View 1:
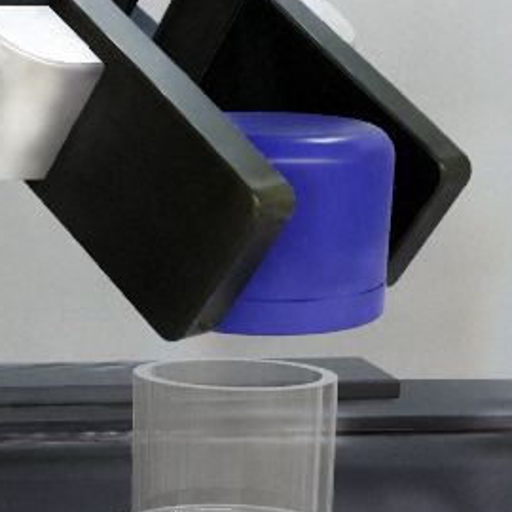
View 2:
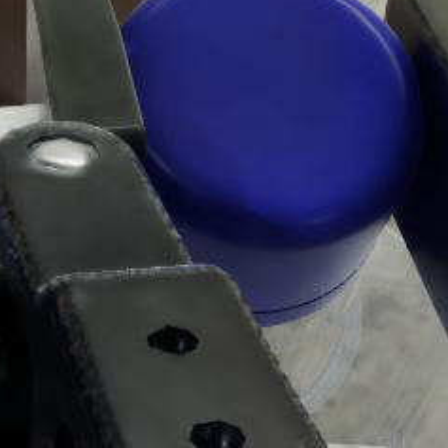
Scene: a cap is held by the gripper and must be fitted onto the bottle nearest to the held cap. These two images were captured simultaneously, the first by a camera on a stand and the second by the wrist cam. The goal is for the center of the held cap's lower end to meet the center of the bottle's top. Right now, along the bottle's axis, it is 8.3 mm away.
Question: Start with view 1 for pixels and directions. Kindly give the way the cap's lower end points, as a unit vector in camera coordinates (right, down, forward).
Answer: [-0.01, 0.95, 0.32]
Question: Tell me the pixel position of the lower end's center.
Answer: (261, 306)
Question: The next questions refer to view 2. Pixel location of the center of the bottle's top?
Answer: (243, 241)
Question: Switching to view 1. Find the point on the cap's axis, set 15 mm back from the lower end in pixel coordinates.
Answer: (265, 183)
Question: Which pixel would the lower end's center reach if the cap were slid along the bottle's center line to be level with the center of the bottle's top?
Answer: (258, 373)
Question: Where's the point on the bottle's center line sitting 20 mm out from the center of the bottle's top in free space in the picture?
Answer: (240, 209)
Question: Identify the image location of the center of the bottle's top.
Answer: (235, 373)
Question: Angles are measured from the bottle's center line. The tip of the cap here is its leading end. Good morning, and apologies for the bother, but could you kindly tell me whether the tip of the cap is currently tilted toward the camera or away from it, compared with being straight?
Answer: Away
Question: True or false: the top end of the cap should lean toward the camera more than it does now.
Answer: False
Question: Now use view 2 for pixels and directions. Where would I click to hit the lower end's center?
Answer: (230, 191)
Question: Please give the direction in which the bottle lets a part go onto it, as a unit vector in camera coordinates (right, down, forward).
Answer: [0.08, 0.49, 0.87]
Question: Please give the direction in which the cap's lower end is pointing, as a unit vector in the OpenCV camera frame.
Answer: [-0.01, 0.55, 0.84]
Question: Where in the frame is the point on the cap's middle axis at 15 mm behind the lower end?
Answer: (255, 121)
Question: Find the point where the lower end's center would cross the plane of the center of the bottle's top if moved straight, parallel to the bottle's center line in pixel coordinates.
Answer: (224, 221)
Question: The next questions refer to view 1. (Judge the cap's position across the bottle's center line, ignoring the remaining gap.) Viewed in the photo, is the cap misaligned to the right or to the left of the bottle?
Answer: Right
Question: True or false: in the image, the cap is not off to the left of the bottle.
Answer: True
